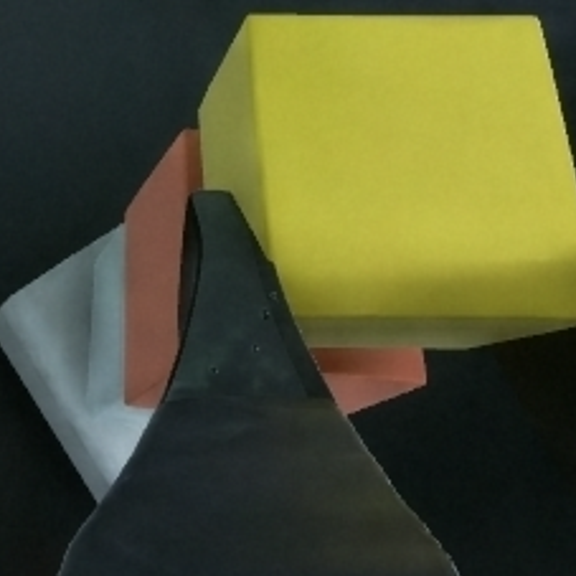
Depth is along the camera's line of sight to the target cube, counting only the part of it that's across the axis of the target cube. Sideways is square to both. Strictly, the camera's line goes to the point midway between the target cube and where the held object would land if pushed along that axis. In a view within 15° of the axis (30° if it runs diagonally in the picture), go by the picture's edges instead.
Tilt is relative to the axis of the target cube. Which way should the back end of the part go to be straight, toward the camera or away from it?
Away from the camera, by 14°.
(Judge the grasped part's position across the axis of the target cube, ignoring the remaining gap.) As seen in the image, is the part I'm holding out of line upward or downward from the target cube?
upward
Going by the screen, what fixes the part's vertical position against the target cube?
Bring it lower
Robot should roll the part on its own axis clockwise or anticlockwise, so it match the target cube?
clockwise
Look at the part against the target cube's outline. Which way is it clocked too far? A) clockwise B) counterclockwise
B
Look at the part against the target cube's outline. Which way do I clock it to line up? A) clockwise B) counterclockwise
A
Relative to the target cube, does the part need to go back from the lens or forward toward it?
Forward toward the lens, 2 mm.
